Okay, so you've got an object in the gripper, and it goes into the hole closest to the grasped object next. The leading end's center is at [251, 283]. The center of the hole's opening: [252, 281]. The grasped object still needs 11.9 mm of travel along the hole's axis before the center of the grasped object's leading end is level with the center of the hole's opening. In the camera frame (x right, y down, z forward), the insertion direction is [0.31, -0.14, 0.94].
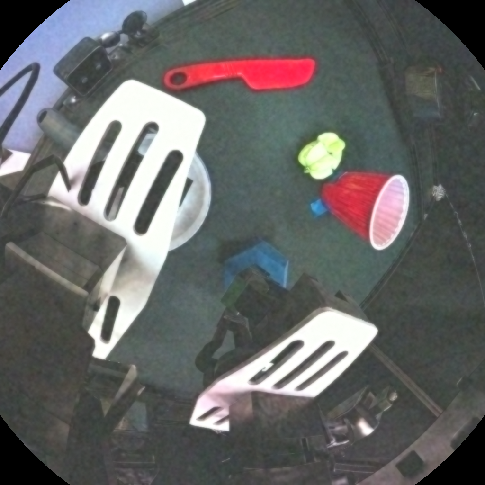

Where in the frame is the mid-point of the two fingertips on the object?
[244, 286]

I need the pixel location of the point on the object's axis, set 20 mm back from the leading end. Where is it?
[243, 289]

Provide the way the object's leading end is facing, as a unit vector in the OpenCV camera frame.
[0.42, -0.10, 0.90]

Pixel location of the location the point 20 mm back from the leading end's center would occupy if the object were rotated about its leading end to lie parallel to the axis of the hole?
[246, 290]

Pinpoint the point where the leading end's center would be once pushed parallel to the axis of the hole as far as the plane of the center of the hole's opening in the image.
[254, 280]

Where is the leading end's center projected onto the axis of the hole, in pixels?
[249, 285]

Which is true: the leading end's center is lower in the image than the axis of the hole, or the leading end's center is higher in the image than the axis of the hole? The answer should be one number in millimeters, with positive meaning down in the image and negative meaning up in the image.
-2

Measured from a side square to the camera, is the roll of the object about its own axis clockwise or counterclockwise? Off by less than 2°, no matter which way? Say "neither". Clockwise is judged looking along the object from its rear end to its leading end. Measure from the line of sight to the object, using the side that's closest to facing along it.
Counterclockwise

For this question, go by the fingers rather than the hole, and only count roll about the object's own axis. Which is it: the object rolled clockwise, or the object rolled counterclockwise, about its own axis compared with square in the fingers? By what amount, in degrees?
2° counterclockwise
